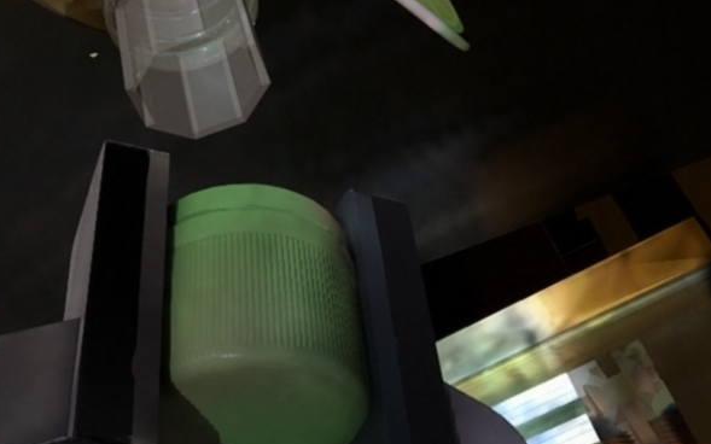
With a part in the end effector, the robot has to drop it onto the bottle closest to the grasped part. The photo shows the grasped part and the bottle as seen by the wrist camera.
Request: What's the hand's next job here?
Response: Swing the part's rear end 8° right and 3° farther from the camera, pivoting on its leading end. Then push it straight on.
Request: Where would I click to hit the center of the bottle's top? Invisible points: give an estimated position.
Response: (199, 86)
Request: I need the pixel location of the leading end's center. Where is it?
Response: (241, 256)
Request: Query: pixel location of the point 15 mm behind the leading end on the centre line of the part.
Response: (246, 363)
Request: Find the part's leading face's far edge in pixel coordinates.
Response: (255, 319)
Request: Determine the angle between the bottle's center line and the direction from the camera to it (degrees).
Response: 41
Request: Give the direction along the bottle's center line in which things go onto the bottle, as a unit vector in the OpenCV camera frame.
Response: [-0.20, -0.68, 0.70]
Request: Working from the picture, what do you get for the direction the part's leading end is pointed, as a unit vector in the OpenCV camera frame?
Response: [-0.06, -0.67, 0.74]
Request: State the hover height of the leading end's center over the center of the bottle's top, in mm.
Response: 31
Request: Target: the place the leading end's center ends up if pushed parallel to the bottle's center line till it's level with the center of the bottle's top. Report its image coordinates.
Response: (203, 86)
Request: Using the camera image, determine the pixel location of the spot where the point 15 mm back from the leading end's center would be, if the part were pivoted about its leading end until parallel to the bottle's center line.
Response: (266, 363)
